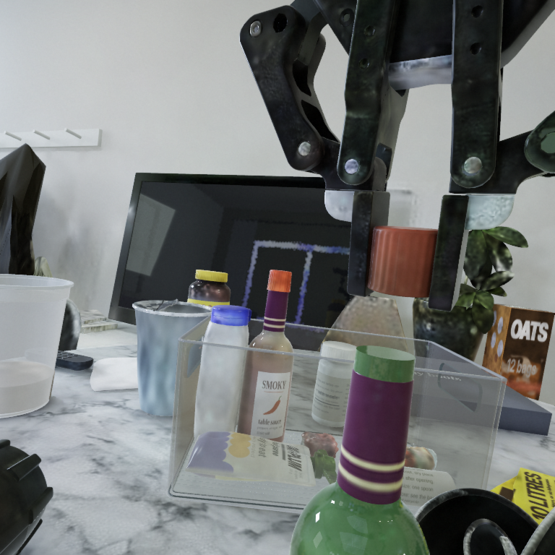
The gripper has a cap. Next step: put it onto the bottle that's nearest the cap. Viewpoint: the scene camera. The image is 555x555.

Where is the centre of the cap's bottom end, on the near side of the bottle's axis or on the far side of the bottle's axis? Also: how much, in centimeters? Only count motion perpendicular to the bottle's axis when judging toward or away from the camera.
0.14 cm to the far side
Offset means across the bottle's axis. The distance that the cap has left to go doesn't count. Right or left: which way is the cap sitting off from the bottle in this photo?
right
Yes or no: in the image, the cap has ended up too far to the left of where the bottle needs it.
No
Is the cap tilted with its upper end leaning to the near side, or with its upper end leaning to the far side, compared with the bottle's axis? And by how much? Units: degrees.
9° to the near side
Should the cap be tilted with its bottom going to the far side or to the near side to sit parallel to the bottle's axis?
Near side
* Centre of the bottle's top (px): (385, 352)
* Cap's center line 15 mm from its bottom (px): (406, 247)
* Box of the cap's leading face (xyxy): [367, 283, 437, 298]
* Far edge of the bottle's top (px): (386, 347)
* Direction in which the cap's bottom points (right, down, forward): [-0.06, 0.98, 0.19]
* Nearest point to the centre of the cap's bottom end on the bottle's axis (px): (393, 289)
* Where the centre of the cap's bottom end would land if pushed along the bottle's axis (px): (393, 352)
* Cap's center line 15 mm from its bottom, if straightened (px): (407, 247)
